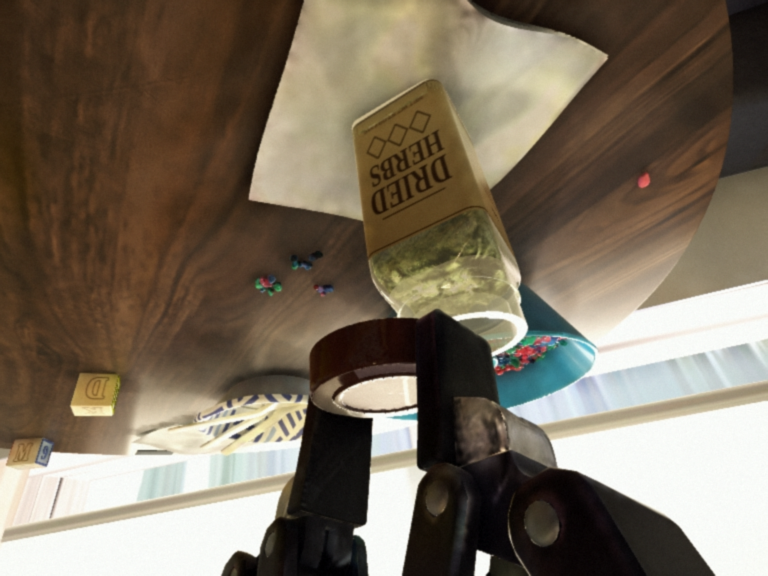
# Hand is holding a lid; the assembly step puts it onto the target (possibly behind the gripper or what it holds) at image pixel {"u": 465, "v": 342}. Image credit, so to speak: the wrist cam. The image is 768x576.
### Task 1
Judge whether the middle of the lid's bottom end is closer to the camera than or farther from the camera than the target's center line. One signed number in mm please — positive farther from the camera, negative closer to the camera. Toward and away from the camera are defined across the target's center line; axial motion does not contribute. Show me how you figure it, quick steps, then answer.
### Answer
Leading end at (386, 354), target at (465, 342)
Gap along the axis ≈ 2.0 mm
Pushed straight on, it lands at (385, 348)
Its miss has a component of 8.2 px closer to the camera
Scale that way ≈ 1.32 px/mm
Offset = 8.2 / 1.32 = 6.2 mm
So: -6.2

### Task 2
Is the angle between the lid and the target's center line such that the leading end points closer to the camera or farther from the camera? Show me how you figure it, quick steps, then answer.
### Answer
Leading end at (386, 354)
10 mm back along its center line: (389, 386)
If it were straight, that would be at (390, 386)
The difference has a component of 0.4 px closer to the camera
At about 1.21 px/mm, that's 0.4 / 1.21 = 0.3 mm
Its back end leans asin(0.3 / 10) = 2° that way, so its leading end points farther from the camera
So: Farther

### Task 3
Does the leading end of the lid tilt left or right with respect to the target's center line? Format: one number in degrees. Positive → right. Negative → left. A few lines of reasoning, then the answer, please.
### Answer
Leading end at (386, 354)
10 mm back along its center line: (389, 386)
If it were straight, that would be at (390, 386)
The difference has a component of 0.8 px left
At about 3.5 px/mm, that's 0.8 / 3.5 = 0.2 mm
Its back end leans asin(0.2 / 10) = 1° that way, so its leading end points right
So: +1

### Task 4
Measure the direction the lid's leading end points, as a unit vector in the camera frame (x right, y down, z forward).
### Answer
[-0.09, -0.82, 0.56]
